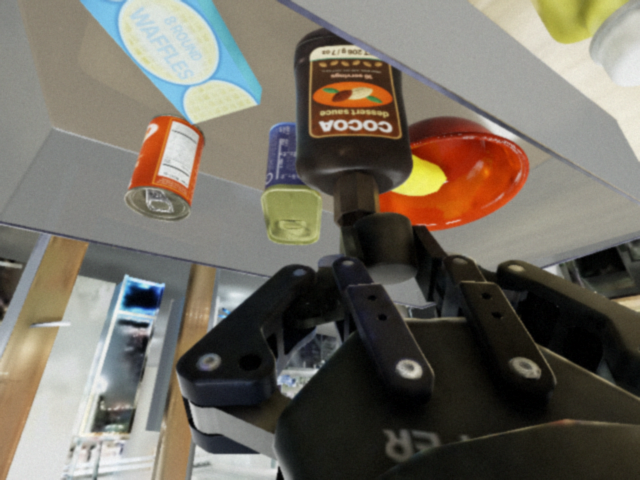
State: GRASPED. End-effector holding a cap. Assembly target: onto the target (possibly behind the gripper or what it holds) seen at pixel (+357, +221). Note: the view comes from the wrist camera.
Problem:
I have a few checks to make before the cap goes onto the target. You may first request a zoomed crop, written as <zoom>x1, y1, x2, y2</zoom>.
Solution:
<zoom>280, 130, 450, 300</zoom>
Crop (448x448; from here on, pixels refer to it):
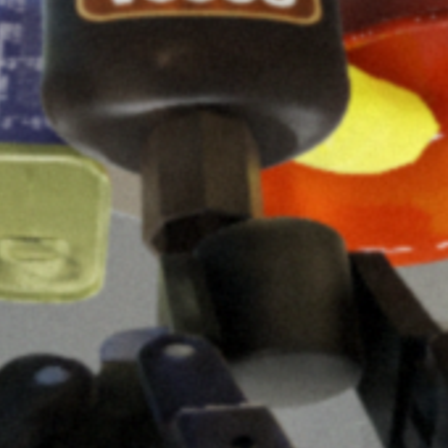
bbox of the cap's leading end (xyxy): [188, 214, 346, 293]
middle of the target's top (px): (204, 241)
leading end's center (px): (266, 257)
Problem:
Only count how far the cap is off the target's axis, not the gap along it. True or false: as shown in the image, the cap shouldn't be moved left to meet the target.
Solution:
False
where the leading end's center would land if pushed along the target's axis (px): (262, 222)
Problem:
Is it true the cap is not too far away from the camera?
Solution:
Yes
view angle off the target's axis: 60°
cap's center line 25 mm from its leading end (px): (279, 377)
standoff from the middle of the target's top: 7.8 mm
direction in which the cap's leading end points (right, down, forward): [-0.01, -0.89, 0.46]
